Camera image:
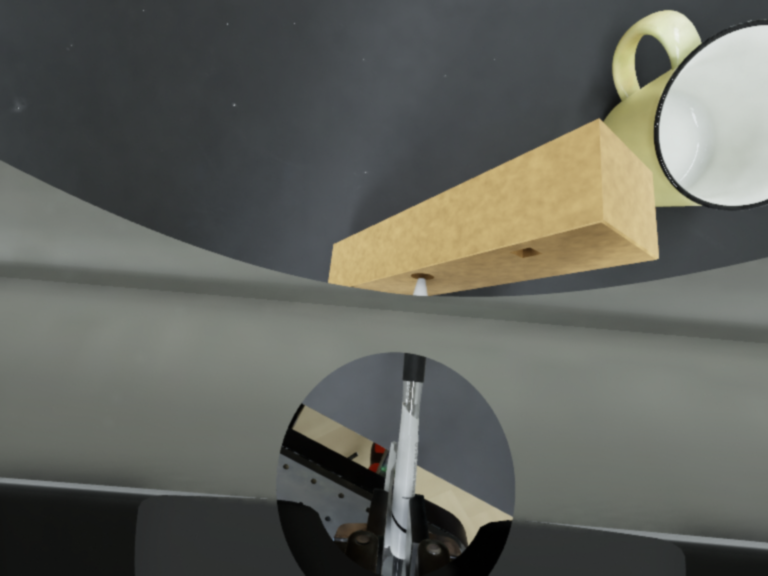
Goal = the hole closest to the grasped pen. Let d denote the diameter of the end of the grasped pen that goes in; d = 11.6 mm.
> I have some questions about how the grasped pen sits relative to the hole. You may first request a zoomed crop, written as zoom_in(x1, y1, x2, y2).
zoom_in(360, 240, 460, 340)
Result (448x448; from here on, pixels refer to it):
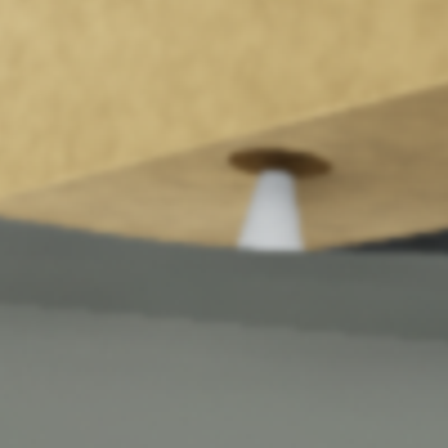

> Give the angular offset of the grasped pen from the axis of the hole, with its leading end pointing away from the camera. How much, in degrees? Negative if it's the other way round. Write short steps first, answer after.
If it were straight, the grasped pen would be seen about 75° from end-on
It's seen about 76° from end-on
Its back end leans 76 - 75 = 1° farther from the camera, so its leading end points closer to the camera
=> -1

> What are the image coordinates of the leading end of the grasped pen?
(276,174)

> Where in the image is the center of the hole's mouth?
(279,163)

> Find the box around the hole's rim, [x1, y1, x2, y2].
[227, 148, 332, 178]

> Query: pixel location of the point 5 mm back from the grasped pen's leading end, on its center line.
(272,215)

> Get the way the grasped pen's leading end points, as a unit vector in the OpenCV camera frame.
[0.10, -0.97, 0.21]

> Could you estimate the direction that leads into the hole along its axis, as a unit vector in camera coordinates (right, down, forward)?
[0.10, -0.97, 0.23]

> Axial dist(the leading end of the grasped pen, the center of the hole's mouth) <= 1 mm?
yes

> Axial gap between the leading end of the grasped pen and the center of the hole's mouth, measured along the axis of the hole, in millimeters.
0.3 mm

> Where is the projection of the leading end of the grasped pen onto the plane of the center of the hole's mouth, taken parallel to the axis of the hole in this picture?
(276,171)

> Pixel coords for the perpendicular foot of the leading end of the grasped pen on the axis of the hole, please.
(279,166)

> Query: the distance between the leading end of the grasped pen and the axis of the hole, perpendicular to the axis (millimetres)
3.4 mm

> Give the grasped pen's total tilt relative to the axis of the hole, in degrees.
1 degree
